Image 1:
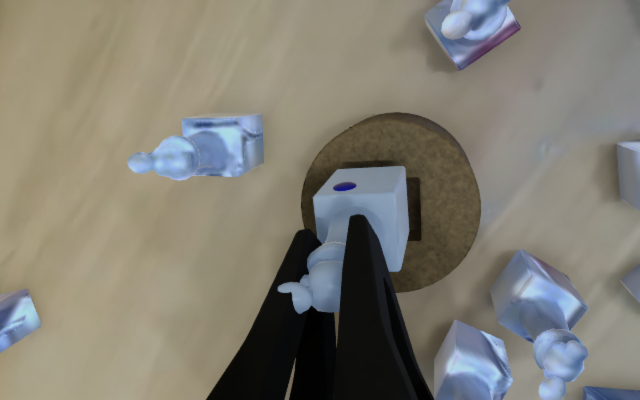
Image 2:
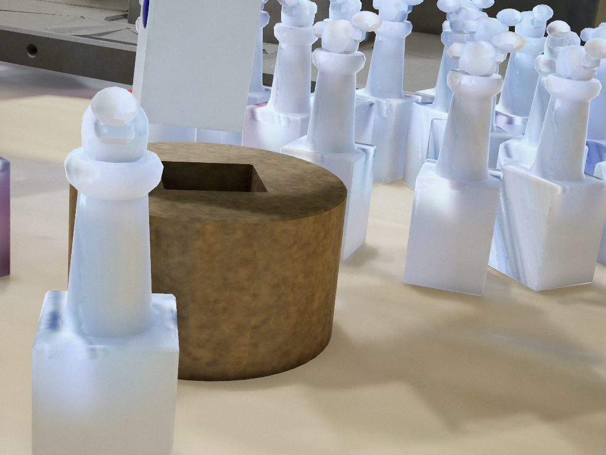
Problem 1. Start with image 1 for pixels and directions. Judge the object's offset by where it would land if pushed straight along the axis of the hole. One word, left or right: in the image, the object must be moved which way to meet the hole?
right
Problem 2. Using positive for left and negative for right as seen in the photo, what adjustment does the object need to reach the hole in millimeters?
-4.0 mm
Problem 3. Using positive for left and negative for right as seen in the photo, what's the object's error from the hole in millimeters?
+4.0 mm
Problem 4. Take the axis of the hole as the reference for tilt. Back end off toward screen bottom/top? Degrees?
Toward screen bottom, 4°
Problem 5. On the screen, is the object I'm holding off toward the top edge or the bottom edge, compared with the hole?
top
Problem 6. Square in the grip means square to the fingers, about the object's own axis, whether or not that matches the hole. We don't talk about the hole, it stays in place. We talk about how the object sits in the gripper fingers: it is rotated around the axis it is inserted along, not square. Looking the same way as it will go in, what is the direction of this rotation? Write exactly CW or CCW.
CW
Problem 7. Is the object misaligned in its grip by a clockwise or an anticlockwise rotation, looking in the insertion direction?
Clockwise
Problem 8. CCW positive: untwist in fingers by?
+8°
